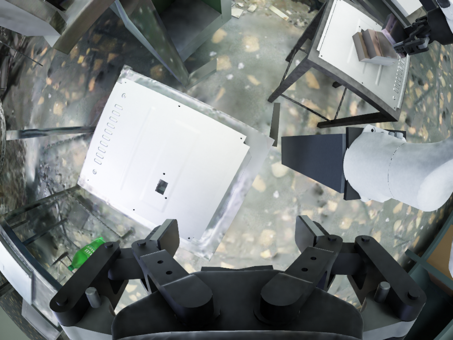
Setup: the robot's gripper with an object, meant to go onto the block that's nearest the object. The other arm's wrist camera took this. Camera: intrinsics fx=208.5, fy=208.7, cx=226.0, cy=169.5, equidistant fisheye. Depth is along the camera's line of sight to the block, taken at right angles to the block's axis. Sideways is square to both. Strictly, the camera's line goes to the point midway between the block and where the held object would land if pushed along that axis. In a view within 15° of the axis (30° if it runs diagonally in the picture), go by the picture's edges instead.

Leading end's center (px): x=395, y=36
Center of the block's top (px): x=384, y=44
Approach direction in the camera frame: [0.02, -0.14, 0.99]
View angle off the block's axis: 50°
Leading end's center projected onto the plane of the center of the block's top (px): x=383, y=43
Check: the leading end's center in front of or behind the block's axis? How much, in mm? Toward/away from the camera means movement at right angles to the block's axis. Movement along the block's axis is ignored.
Unclear from this view: somewhere between 14 mm in front and 5 mm behind. I'd look again from closer, or from another side.
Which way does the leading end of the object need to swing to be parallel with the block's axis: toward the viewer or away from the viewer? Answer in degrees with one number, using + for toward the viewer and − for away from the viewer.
-2
